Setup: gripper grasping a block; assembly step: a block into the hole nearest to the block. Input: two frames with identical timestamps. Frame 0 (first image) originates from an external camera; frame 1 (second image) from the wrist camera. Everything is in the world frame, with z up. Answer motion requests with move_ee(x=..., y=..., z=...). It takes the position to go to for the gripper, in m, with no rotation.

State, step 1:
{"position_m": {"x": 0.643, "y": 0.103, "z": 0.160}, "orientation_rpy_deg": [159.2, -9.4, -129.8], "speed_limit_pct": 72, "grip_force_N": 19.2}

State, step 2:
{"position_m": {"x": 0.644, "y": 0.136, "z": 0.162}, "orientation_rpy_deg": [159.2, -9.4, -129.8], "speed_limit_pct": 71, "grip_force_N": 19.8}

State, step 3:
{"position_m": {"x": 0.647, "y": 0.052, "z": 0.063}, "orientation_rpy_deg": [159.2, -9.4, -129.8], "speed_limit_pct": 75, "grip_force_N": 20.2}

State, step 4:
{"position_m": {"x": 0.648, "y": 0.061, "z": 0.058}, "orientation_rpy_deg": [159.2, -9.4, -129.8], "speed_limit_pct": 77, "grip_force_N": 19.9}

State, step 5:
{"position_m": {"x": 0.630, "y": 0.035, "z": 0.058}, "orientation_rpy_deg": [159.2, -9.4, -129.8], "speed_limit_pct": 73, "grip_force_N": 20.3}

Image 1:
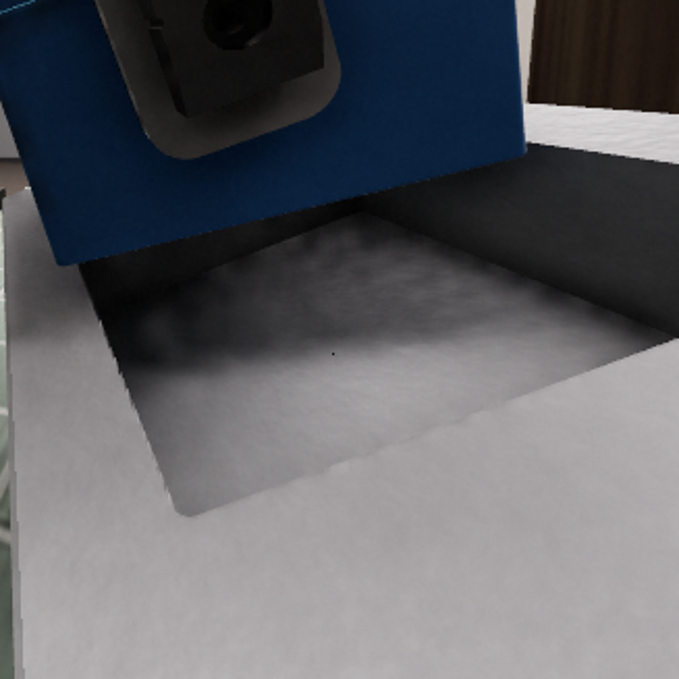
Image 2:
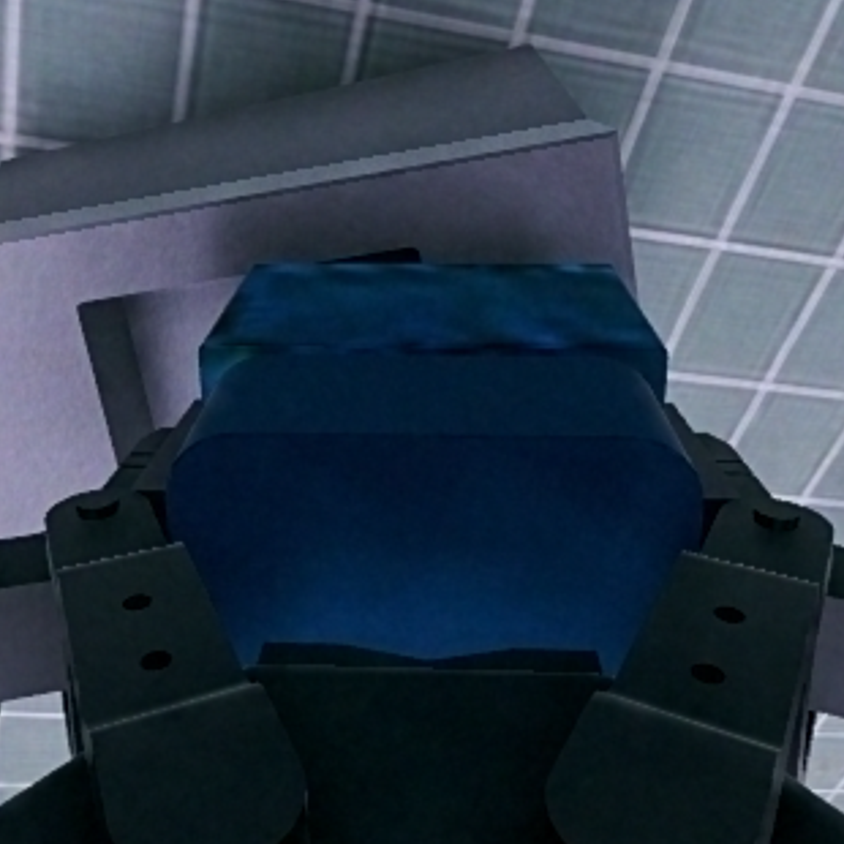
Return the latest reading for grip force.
20.3 N
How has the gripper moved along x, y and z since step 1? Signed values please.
{"x": -0.013, "y": -0.068, "z": -0.102}
